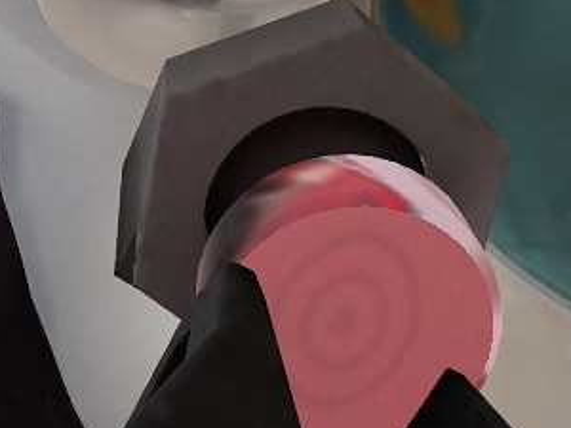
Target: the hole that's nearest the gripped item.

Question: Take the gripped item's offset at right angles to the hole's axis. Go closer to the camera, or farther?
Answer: Farther.
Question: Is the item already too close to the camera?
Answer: Yes
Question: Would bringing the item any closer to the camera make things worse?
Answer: Yes
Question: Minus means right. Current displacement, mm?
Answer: 1 mm
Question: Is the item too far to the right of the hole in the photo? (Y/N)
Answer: N
